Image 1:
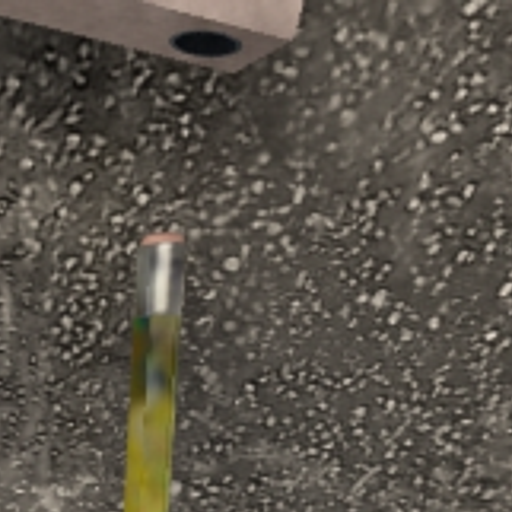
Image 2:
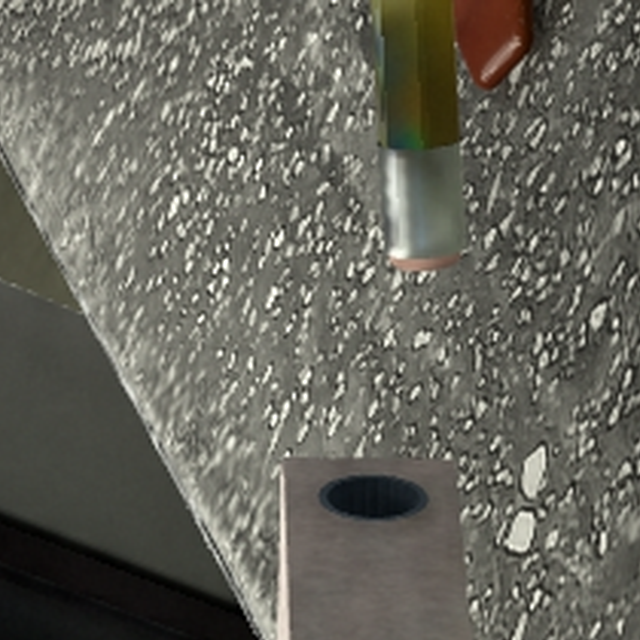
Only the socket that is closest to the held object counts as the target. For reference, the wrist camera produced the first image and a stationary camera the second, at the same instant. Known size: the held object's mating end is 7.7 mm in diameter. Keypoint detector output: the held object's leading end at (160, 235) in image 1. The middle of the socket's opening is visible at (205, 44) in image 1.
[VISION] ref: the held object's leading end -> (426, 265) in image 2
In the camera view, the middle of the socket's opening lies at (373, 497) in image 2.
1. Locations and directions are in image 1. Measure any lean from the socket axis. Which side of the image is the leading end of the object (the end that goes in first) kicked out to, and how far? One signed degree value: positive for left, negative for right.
10°
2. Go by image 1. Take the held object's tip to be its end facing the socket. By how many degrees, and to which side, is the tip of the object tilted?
10° to the left
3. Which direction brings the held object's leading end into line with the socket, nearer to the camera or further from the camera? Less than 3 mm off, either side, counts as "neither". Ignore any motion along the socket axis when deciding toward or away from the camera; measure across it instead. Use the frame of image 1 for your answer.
Nearer
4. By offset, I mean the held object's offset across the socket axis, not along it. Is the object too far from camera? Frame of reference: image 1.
Yes
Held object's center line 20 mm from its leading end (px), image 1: (151, 375)
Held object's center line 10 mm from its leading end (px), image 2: (420, 157)
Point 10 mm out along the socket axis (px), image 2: (376, 398)
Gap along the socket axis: 22.7 mm
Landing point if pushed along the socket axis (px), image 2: (418, 492)
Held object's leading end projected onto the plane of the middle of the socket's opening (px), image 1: (200, 55)
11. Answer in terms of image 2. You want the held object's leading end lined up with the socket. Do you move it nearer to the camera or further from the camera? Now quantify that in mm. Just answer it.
1.5 mm nearer
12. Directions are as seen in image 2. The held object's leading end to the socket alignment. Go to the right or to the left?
Left
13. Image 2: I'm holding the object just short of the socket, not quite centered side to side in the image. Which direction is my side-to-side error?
Rightward.
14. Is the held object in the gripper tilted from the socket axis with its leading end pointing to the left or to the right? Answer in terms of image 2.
Right
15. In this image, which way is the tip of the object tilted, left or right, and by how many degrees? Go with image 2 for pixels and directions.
Right, 5 degrees
